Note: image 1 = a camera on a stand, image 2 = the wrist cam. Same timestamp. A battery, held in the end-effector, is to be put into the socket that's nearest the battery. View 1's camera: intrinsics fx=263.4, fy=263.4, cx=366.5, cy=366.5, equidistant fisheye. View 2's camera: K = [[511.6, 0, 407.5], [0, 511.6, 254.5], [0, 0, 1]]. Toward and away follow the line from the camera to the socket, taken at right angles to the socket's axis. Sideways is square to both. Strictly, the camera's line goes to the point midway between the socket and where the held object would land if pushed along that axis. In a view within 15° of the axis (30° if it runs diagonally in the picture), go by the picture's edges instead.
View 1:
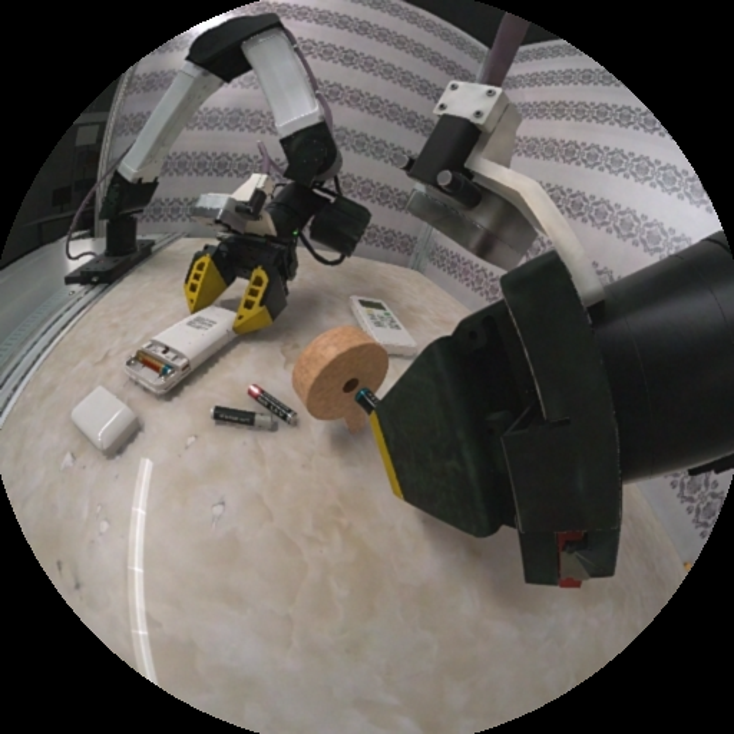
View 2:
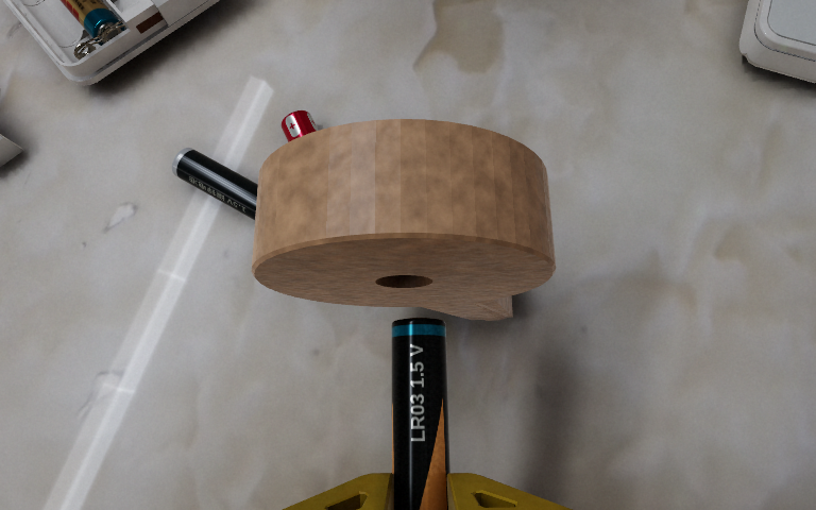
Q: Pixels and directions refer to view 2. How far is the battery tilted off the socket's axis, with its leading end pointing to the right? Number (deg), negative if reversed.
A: -0.1
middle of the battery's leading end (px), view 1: (361, 393)
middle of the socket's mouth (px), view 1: (350, 385)
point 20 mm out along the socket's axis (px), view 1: (372, 409)
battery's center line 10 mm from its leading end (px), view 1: (372, 406)
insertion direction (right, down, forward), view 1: [-0.59, -0.59, 0.55]
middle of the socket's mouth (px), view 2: (404, 281)
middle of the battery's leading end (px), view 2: (418, 319)
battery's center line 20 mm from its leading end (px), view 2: (420, 432)
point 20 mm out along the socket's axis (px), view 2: (404, 391)
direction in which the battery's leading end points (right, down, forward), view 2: [-0.01, -0.96, 0.27]
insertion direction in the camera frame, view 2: [-0.01, -0.96, 0.27]
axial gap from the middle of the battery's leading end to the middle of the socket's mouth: 7.0 mm
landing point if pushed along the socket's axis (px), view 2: (417, 282)
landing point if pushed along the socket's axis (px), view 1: (354, 385)
